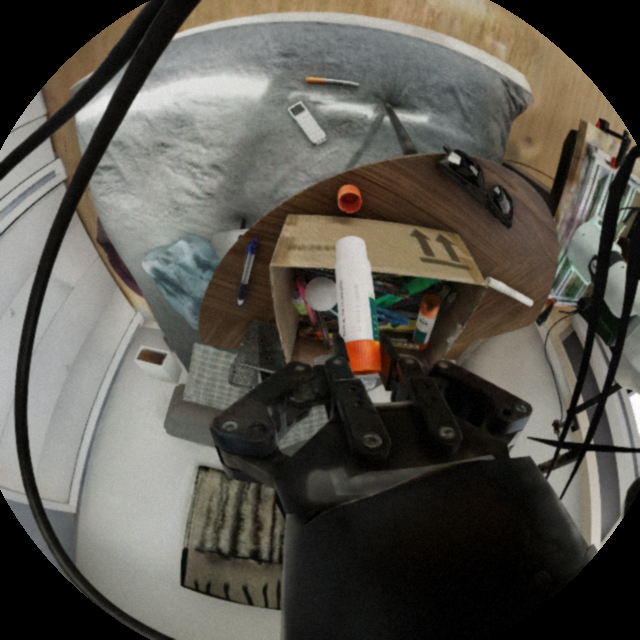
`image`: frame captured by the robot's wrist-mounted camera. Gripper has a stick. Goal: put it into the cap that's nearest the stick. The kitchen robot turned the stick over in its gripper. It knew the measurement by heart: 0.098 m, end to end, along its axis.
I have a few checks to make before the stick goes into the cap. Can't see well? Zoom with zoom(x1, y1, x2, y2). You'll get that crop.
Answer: zoom(240, 140, 470, 370)
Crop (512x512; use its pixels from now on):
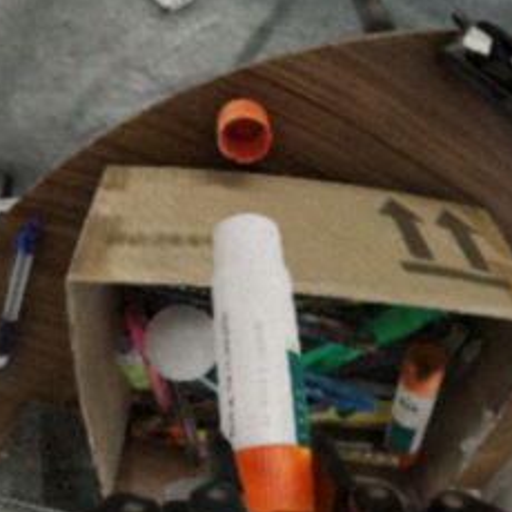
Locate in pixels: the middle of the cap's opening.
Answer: [244, 139]
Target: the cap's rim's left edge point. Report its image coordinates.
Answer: [220, 141]
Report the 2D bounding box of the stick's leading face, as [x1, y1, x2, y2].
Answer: [212, 214, 278, 253]
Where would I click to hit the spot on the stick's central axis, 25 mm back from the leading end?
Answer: [252, 294]
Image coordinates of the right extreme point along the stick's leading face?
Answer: [278, 231]
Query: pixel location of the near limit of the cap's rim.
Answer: [242, 117]
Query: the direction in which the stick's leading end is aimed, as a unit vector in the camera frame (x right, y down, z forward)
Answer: [-0.03, -0.94, 0.34]
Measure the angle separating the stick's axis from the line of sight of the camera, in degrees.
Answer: 54
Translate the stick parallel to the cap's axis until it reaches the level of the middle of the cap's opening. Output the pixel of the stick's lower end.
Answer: [236, 132]
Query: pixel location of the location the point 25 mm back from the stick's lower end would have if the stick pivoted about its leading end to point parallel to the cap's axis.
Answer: [249, 277]
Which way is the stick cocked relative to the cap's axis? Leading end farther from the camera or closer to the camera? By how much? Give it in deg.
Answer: 20° closer
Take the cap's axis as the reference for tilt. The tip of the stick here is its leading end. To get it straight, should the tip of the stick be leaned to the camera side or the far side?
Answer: Lean it 20° to the far side.
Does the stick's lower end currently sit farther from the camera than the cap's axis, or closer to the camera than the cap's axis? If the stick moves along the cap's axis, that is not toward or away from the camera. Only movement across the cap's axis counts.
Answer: closer
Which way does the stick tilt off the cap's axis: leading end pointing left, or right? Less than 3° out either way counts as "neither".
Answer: neither
